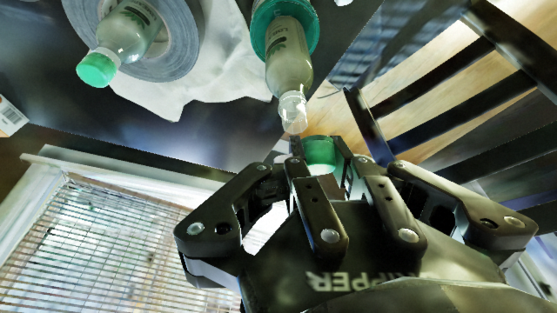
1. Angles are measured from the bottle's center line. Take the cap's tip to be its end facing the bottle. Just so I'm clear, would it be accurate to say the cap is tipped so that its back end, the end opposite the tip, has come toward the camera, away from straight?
No
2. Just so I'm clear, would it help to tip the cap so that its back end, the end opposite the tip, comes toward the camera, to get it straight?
Yes
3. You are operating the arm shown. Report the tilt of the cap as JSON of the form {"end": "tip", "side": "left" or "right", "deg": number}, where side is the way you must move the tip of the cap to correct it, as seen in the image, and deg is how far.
{"end": "tip", "side": "left", "deg": 4}
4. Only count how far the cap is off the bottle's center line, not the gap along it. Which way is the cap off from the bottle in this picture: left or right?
right
